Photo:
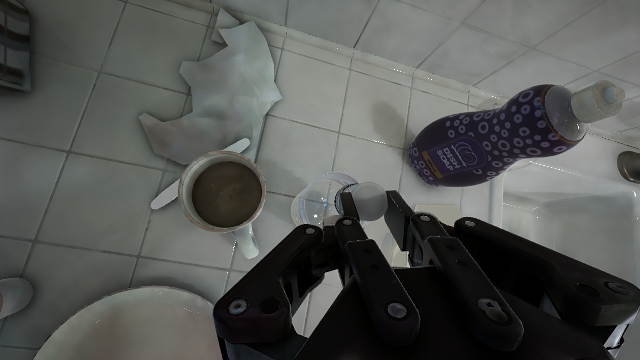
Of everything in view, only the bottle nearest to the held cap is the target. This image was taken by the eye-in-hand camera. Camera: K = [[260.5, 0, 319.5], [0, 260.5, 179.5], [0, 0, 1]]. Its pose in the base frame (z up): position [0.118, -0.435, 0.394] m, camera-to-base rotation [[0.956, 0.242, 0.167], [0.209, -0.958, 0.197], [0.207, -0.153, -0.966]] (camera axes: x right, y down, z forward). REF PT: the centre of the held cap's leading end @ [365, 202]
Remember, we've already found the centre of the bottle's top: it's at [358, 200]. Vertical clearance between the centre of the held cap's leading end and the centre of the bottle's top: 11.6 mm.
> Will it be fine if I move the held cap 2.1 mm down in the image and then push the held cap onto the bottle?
Not yet. That move goes the wrong way. Tilt the held cap's back end 10.5° away from the camera, pivoting on its leading end. Move the held cap 2.1 mm up in the image. Then guide it straight on.
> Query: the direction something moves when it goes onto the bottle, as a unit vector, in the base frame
[0.00, 0.00, -1.00]
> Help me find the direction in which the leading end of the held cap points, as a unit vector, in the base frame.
[0.17, 0.06, -0.98]
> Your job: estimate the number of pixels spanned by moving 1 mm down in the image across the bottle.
1.4
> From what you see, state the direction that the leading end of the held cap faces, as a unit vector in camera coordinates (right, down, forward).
[-0.03, 0.13, 0.99]
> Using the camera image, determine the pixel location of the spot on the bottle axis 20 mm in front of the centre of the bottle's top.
[369, 198]
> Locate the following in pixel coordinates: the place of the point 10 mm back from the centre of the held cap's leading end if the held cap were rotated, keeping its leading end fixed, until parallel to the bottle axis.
[370, 201]
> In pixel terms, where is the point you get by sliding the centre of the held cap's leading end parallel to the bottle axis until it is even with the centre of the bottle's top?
[359, 203]
